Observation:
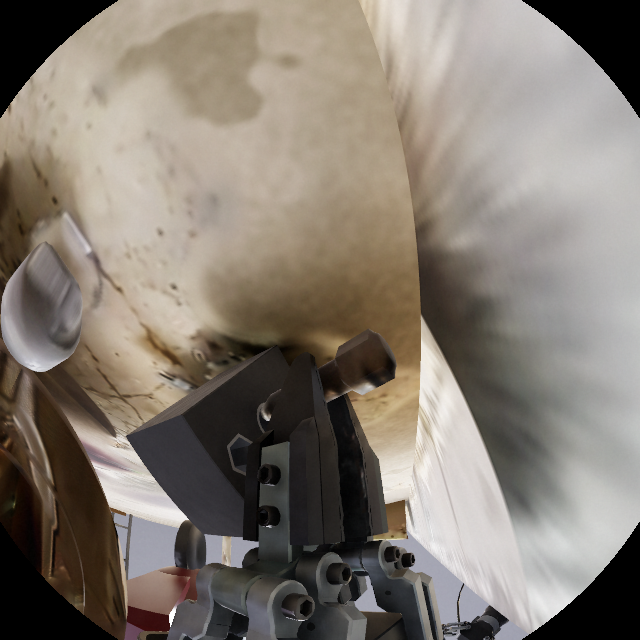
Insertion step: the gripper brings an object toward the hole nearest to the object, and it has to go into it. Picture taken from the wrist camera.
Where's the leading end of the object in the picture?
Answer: x=265, y=414
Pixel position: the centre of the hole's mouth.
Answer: x=269, y=421
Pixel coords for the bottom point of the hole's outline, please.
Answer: x=275, y=436
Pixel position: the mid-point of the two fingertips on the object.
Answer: x=316, y=364
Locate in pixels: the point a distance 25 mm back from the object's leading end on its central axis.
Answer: x=314, y=389
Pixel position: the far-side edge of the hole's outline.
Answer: x=278, y=418
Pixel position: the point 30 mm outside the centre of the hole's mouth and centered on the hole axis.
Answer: x=332, y=398
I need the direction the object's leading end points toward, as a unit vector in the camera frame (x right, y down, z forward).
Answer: [-0.79, 0.52, 0.33]
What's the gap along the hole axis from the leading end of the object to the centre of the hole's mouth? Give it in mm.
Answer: 2.9 mm
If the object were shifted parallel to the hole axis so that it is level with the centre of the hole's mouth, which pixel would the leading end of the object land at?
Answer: x=259, y=416
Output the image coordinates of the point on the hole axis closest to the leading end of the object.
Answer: x=275, y=419
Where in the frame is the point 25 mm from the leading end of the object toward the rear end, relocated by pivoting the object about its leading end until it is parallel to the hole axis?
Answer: x=319, y=394
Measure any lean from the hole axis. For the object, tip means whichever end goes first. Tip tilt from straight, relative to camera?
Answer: 5° away from the camera.
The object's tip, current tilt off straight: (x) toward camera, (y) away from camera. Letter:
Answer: y
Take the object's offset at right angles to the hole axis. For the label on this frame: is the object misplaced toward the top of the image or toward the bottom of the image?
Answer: Top
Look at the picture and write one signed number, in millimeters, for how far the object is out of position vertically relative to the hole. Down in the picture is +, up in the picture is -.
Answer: -3.2 mm
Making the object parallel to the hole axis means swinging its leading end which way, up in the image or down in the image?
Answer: Up
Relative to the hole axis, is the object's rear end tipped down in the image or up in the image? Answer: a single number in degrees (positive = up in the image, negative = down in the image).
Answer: 5
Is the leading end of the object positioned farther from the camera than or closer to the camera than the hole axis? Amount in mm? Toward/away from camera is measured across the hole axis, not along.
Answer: 5.6 mm closer
